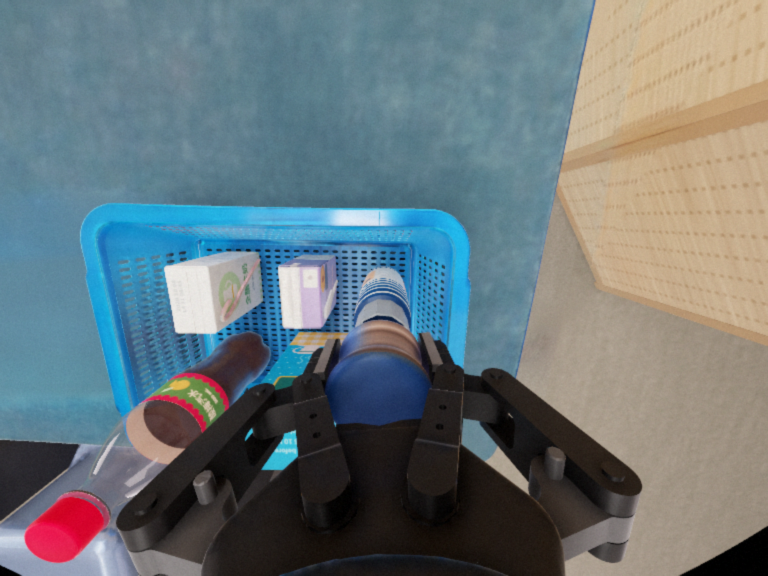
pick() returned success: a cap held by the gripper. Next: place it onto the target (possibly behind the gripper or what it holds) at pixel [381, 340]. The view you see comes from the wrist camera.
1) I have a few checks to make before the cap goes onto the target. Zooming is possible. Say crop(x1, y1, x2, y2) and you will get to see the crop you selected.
crop(270, 220, 450, 400)
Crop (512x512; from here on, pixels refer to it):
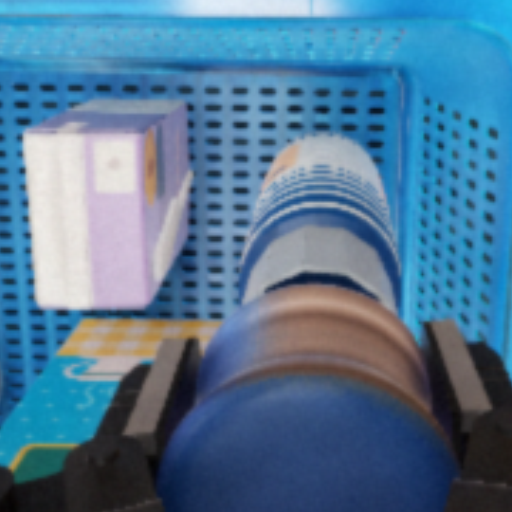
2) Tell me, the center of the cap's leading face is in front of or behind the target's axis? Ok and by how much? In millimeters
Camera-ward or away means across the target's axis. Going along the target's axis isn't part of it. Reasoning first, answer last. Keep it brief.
Leading end at (313, 391), target at (318, 343)
Gap along the axis ≈ 33.7 mm
Pushed straight on, it lands at (316, 325)
Its miss has a component of 18.1 px toward the viewer
Scale that way ≈ 3.83 px/mm
Offset = 18.1 / 3.83 = 4.7 mm
Final answer: in front, 4.7 mm
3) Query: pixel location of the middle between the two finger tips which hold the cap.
(312, 380)
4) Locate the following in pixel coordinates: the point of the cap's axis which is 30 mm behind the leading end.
(310, 484)
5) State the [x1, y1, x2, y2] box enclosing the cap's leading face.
[198, 284, 429, 489]
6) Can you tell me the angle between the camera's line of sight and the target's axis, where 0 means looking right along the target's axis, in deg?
24°
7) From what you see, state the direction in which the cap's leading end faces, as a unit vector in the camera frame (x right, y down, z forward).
[0.01, -0.29, 0.96]
